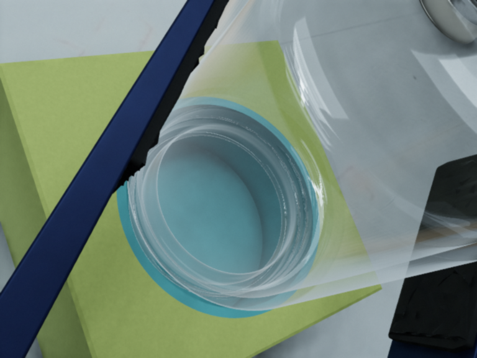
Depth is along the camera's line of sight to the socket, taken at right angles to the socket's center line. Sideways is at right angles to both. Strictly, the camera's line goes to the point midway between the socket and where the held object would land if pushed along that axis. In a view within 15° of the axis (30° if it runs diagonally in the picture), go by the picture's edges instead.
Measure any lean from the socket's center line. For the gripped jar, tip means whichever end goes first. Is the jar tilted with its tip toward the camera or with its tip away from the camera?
It's tilted 2.6° with its tip away from the camera.
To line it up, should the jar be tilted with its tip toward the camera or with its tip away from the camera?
Tilt it 2.6° with its tip toward the camera.
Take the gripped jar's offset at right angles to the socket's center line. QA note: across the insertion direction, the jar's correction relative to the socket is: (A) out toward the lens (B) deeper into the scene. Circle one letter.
B
